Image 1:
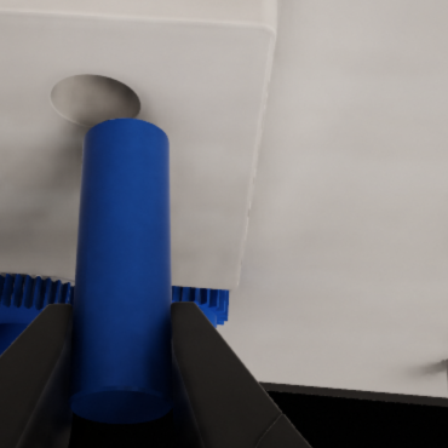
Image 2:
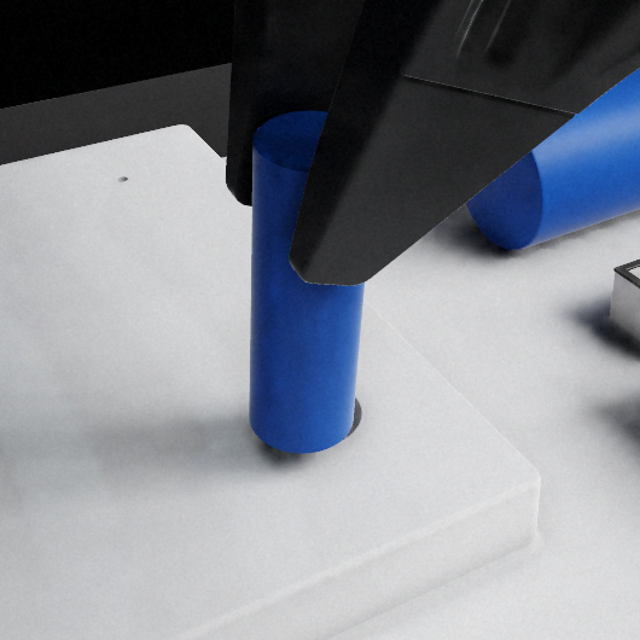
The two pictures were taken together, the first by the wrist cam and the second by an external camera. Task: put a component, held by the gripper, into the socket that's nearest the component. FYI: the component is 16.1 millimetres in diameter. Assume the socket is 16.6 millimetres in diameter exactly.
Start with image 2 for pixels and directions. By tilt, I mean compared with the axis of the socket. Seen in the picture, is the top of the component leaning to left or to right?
right
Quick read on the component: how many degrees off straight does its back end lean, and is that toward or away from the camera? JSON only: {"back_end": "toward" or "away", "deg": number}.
{"back_end": "toward", "deg": 4}
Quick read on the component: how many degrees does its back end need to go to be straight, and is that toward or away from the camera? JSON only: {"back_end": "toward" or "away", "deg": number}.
{"back_end": "away", "deg": 4}
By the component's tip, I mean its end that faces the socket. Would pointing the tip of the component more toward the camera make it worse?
No
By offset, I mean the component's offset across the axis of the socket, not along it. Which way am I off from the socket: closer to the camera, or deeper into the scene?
Closer to the camera.
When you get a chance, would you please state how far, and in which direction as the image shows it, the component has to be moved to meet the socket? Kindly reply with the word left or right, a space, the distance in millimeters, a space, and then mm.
right 1.4 mm
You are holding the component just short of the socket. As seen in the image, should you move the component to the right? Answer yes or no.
Yes
